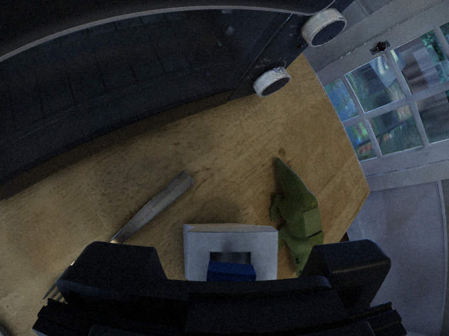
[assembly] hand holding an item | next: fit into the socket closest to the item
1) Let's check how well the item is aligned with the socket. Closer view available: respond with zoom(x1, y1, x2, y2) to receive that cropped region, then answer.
zoom(160, 220, 270, 330)
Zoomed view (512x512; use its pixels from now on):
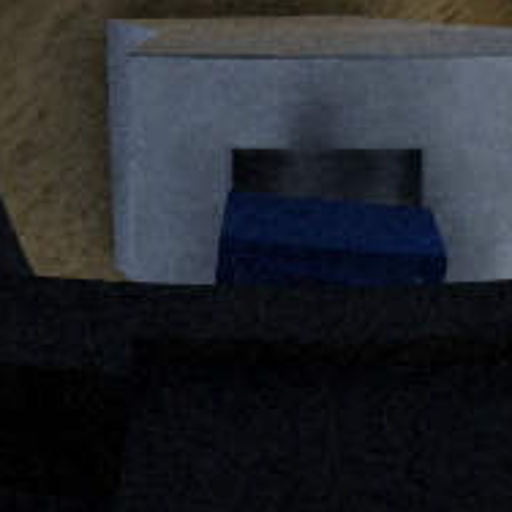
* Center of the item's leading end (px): [319, 288]
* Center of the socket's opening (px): [324, 242]
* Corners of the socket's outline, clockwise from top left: [224, 147], [425, 147], [423, 329], [227, 328]
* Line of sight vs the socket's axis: 18.5 deg
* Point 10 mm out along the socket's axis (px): [322, 261]
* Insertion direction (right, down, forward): [0.05, 0.14, 0.99]
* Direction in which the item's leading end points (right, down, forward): [0.00, 0.05, 1.00]
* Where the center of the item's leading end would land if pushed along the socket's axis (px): [320, 272]
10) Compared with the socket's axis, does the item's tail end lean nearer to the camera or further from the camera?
Further
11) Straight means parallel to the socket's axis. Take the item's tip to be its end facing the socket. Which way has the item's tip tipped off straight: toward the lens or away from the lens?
Toward the lens, by 5.2°.
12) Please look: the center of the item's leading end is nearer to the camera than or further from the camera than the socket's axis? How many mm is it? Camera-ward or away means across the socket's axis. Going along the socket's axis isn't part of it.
5.6 mm further
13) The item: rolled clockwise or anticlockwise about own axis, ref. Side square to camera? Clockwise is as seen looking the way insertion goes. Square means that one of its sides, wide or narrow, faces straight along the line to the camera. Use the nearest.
Clockwise
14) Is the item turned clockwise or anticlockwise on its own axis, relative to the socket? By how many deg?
6.8 deg clockwise
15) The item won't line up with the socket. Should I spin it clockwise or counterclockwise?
Spin it 6.8° counterclockwise.
